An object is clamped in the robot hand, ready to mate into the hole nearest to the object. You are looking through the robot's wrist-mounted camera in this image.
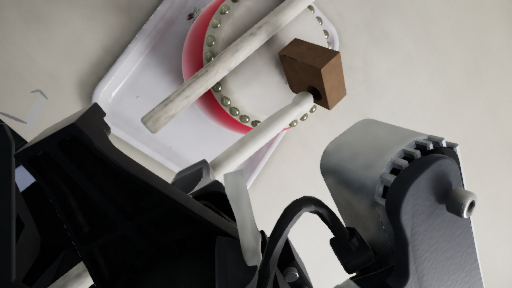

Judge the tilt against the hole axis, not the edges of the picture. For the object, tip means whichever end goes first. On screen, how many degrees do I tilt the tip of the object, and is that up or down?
4°, up
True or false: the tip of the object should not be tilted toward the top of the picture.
False
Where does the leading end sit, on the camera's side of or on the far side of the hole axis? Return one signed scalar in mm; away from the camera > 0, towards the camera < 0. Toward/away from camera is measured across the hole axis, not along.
1.9
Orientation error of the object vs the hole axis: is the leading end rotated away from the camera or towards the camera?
away
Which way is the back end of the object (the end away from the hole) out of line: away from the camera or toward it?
Toward it
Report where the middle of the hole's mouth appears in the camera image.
(314, 93)
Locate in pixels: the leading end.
(310, 95)
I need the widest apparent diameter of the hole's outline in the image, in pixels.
19 px
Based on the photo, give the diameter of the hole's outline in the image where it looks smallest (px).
9 px
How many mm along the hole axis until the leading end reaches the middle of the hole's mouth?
2.5 mm
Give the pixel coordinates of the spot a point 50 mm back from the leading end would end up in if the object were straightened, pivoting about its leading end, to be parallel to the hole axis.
(265, 137)
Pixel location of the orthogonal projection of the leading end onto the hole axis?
(312, 95)
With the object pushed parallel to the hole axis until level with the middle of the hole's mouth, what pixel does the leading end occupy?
(312, 93)
